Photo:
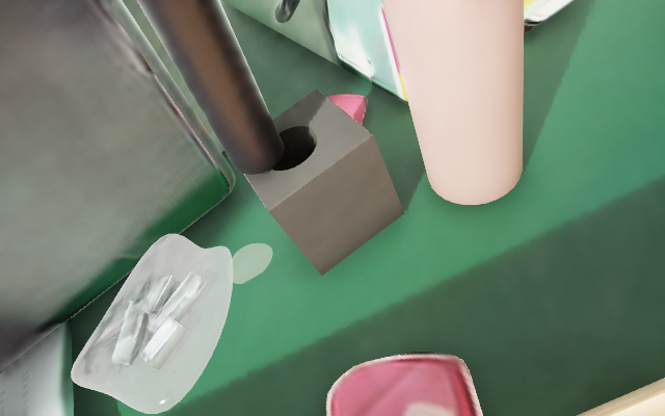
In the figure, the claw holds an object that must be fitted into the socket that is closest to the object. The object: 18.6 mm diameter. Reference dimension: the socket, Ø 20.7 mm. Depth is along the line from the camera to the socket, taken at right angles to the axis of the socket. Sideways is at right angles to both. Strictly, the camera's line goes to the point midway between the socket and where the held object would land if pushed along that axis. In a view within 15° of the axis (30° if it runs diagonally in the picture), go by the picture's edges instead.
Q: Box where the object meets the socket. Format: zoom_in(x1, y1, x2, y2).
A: zoom_in(60, 0, 340, 280)
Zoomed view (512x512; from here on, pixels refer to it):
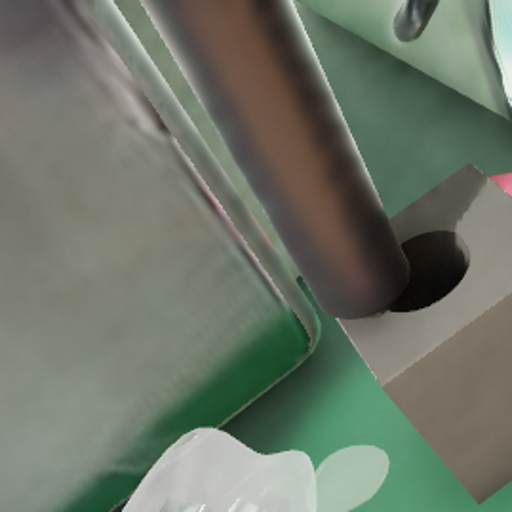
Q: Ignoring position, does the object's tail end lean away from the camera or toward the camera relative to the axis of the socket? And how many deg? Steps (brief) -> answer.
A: If it were straight, the object would be seen about 53° from end-on
It's seen about 55° from end-on
Its tail end leans 55 - 53 = 2° away from the camera, so its leading end points toward the camera
Answer: away, 2 degrees
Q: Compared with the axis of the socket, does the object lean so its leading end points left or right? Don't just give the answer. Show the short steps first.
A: Leading end at [365, 287]
30 mm back along its center line: [294, 149]
If it were straight, that would be at [274, 163]
The difference has a component of 24.1 px right
At about 6.23 px/mm, that's 24.1 / 6.23 = 3.9 mm
Its tail end leans asin(3.9 / 30) = 7° that way, so its leading end points left
Answer: left
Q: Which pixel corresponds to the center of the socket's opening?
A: [420, 270]
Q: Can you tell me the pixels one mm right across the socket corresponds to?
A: 5.3
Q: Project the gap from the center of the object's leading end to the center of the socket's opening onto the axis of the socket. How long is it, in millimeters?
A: 1.7 mm
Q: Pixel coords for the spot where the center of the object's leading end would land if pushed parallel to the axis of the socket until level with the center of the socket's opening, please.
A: [369, 293]
